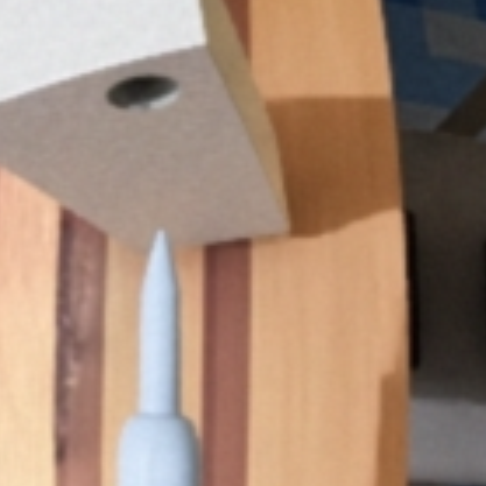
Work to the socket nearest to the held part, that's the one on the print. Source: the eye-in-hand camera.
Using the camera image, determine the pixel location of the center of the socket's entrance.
[143, 93]

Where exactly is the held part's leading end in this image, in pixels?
[161, 231]

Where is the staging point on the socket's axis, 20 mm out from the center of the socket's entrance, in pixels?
[158, 206]

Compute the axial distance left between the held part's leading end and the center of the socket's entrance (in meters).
0.0240 m

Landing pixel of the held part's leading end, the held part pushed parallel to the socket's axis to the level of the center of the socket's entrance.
[144, 92]

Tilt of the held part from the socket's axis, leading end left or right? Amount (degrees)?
right, 7 degrees

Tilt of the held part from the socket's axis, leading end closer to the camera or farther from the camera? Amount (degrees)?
closer, 4 degrees
